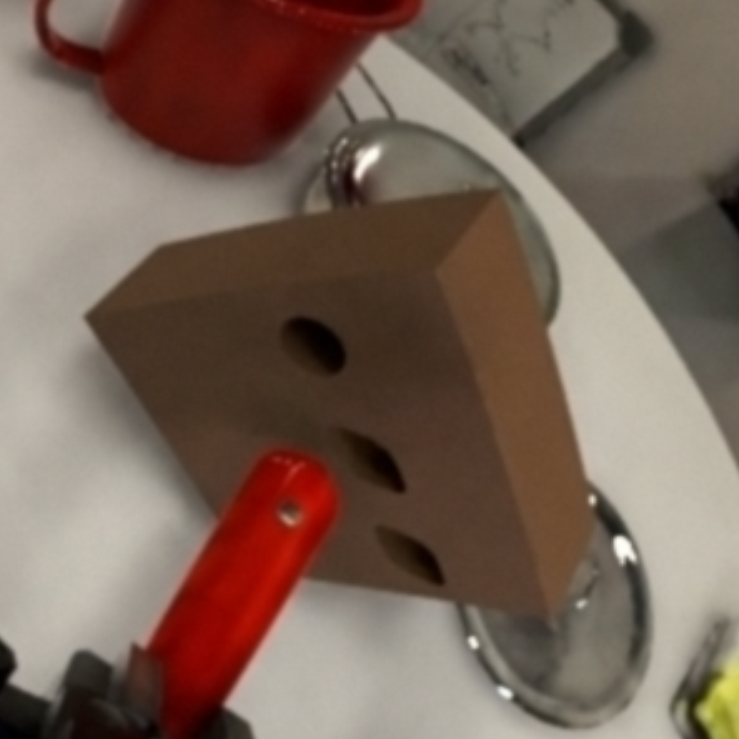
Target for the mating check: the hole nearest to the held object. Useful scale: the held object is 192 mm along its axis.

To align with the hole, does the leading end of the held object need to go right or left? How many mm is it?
Right, 8.7 mm

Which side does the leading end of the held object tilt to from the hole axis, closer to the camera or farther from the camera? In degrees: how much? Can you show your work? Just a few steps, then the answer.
Leading end at (313, 462)
50 mm back along its center line: (191, 663)
If it were straight, that would be at (177, 651)
The difference has a component of 1.9 px farther from the camera
At about 1.96 px/mm, that's 1.9 / 1.96 = 1.0 mm
Its tail end leans asin(1.0 / 50) = 1° that way, so its leading end points closer to the camera
Answer: Closer, 1 degree

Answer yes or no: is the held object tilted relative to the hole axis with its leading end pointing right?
No

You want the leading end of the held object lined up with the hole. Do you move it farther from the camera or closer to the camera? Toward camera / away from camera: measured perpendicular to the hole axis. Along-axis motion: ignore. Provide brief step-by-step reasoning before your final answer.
Leading end at (313, 462), hole at (366, 459)
Gap along the axis ≈ 9.7 mm
Pushed straight in, it lands at (335, 432)
Its miss has a component of 4.4 px closer to the camera
Scale that way ≈ 2.91 px/mm
Offset = 4.4 / 2.91 = 1.5 mm
Answer: Farther
